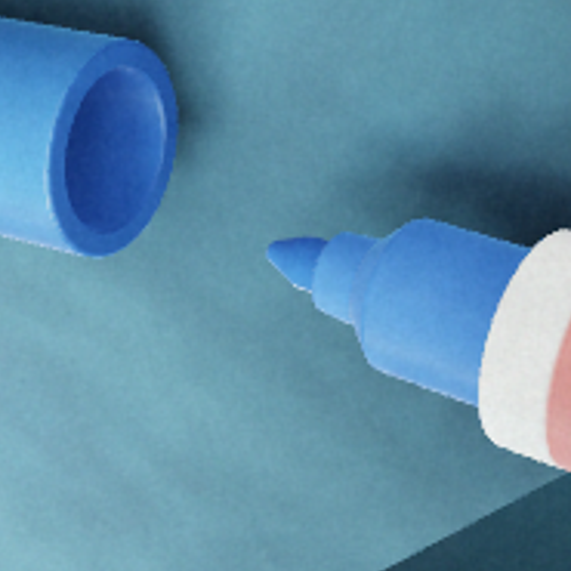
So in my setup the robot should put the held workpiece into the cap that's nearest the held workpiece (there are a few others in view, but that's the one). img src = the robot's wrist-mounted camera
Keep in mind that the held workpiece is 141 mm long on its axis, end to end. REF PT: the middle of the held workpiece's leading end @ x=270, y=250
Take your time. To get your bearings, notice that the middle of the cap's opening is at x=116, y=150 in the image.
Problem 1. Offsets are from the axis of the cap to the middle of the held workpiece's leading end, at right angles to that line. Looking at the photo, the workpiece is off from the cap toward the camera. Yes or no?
No
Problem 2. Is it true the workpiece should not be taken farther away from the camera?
Yes
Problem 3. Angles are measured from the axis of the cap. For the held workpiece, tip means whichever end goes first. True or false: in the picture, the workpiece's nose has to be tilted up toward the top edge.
False
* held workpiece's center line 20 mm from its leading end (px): x=473, y=317
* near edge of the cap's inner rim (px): x=69, y=138
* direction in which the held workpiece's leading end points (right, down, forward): [-0.81, -0.30, 0.50]
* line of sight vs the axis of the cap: 55 degrees
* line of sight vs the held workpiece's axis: 60 degrees
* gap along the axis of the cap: 13.0 mm
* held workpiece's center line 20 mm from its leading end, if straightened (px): x=479, y=298
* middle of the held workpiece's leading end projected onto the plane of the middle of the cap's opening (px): x=146, y=221
